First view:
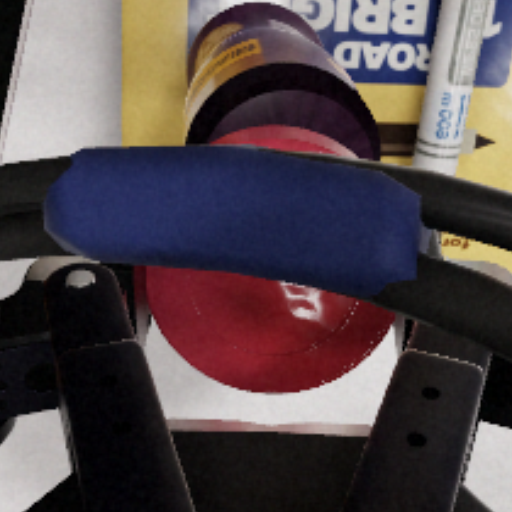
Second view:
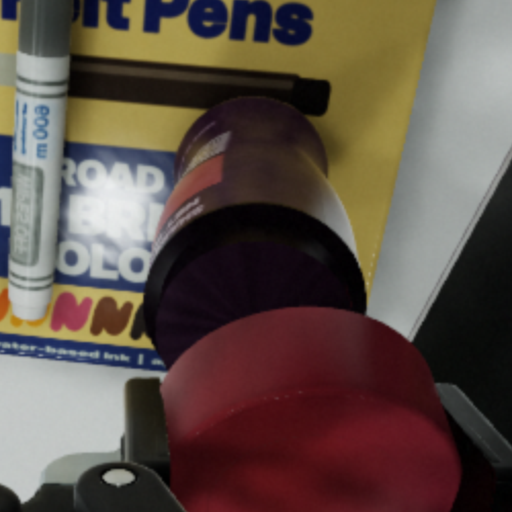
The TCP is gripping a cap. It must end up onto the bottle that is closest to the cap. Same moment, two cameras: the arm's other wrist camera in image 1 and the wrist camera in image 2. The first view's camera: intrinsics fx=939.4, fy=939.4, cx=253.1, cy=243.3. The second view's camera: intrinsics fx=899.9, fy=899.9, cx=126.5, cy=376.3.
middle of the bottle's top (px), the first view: (287,176)
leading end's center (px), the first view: (274,246)
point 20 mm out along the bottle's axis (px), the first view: (296,207)
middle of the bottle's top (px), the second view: (253,333)
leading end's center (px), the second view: (291,415)
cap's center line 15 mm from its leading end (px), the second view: (302,478)
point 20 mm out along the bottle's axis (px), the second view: (254,381)
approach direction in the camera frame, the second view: [0.11, -0.52, 0.85]
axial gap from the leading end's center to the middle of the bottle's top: 34.9 mm
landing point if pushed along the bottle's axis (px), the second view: (284,324)
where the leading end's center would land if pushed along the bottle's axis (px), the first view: (261,186)
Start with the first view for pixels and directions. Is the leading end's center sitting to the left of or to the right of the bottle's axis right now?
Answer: left
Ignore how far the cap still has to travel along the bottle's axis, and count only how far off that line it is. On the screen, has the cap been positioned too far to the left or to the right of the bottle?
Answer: It has been positioned too far to the left.
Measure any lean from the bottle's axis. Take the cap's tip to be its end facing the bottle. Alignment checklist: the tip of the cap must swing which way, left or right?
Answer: left
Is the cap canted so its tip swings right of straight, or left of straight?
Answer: Right
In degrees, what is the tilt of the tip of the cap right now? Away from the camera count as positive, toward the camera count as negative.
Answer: +11.3°
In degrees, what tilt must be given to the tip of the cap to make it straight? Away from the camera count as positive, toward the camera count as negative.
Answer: -11.3°
